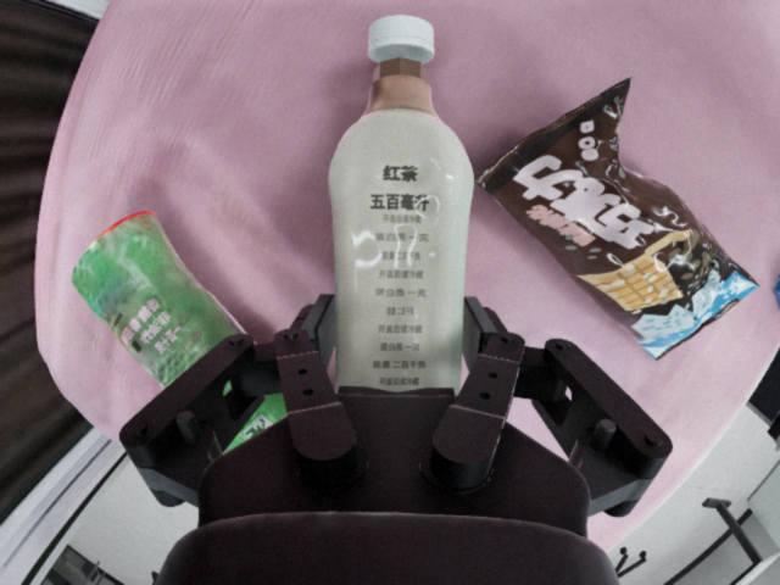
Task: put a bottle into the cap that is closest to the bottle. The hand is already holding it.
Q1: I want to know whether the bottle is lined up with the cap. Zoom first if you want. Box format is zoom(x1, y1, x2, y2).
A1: zoom(310, 10, 540, 240)
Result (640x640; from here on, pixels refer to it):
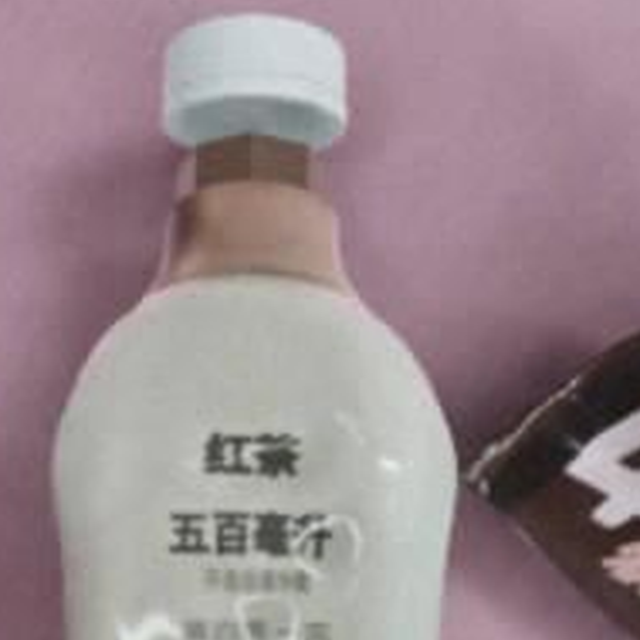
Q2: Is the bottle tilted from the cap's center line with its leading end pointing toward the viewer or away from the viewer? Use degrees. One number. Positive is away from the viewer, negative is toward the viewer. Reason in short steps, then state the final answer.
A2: If it were straight, the bottle would be seen about 71° from end-on
It's seen about 57° from end-on
Its rear end leans 71 - 57 = 14° toward the viewer, so its leading end points away from the viewer
Answer: 14
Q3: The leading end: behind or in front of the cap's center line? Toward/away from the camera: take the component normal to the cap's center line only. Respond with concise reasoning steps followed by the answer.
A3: Leading end at [252, 171], cap at [254, 128]
Gap along the axis ≈ 7.1 mm
Pushed straight in, it lands at [253, 136]
Its miss has a component of 7.4 px away from the viewer
Scale that way ≈ 2.0 px/mm
Offset = 7.4 / 2.0 = 3.7 mm
Answer: behind
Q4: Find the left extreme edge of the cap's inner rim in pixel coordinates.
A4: [173, 128]
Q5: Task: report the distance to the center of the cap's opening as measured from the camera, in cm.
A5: 17.6 cm
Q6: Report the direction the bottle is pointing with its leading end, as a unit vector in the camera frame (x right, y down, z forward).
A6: [0.01, -1.00, -0.07]
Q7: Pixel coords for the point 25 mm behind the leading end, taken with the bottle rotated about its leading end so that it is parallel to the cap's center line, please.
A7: [251, 305]
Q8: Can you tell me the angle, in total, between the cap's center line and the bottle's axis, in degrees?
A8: 14
